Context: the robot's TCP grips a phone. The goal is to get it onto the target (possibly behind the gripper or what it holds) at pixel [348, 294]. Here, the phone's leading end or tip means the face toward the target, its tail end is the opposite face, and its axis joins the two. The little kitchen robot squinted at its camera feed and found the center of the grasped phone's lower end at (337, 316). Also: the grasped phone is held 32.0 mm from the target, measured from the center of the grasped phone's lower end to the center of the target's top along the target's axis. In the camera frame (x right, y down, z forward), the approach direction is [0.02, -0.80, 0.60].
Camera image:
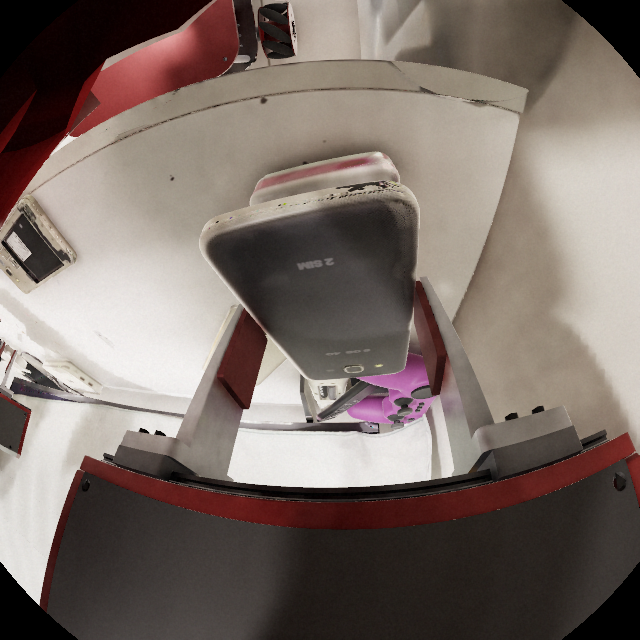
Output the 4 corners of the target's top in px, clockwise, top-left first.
(251, 203), (393, 174), (402, 347), (324, 357)
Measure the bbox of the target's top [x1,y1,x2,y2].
[251, 174, 402, 357]
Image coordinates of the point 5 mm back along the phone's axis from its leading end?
(337, 325)
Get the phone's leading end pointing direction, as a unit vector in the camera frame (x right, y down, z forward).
[0.00, -0.86, 0.51]
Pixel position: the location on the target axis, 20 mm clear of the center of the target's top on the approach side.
(350, 319)
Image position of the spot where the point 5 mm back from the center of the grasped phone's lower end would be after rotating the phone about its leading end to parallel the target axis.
(337, 325)
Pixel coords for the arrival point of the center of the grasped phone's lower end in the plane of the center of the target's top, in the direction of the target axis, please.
(336, 272)
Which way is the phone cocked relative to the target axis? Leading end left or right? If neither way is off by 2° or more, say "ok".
ok
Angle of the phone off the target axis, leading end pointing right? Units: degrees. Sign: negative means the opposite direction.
0
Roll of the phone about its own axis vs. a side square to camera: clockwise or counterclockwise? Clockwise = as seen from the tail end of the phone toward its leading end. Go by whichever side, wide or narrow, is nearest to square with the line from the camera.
Counterclockwise
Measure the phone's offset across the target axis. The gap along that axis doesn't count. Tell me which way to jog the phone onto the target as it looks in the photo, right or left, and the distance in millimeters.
Right, 6.7 millimeters
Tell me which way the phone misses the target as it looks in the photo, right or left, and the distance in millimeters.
Left, 6.7 millimeters
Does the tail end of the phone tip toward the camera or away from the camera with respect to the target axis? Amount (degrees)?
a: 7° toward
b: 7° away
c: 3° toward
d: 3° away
b
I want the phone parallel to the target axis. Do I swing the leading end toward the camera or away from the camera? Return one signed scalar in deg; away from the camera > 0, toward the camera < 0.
7
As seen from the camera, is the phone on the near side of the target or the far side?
near
